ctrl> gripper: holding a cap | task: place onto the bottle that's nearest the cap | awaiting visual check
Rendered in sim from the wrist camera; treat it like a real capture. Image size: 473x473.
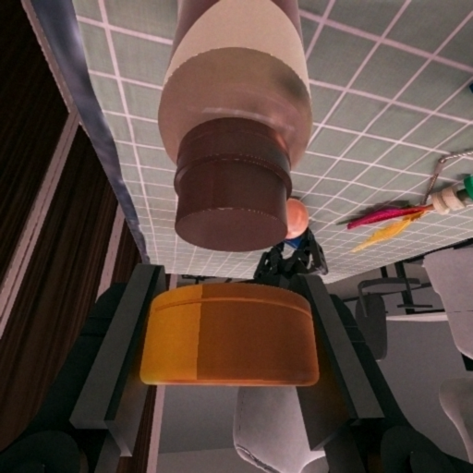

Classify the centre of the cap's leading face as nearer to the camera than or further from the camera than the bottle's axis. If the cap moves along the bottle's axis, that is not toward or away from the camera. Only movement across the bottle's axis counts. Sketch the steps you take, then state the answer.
Leading end at (231, 310), bottle at (231, 235)
Gap along the axis ≈ 22.5 mm
Pushed straight on, it lands at (233, 231)
Its miss has a component of 4.6 px nearer to the camera
Scale that way ≈ 1.29 px/mm
Offset = 4.6 / 1.29 = 3.6 mm
=> Nearer
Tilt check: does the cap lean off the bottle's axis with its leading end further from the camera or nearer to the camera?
Further
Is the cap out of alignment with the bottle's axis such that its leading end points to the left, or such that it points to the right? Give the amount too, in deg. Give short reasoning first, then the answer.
Leading end at (231, 310)
10 mm back along its center line: (230, 352)
If it were straight, that would be at (230, 352)
The difference has a component of 0.3 px to the right
At about 4.15 px/mm, that's 0.3 / 4.15 = 0.1 mm
Its back end leans asin(0.1 / 10) = 1° that way, so its leading end points to the left
=> Left, 1 degree
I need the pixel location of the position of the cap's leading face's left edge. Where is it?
(154, 309)
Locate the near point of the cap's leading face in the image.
(232, 281)
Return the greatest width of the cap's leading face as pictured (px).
158 px
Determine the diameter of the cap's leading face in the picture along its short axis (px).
44 px
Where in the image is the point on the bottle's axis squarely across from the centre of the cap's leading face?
(229, 311)
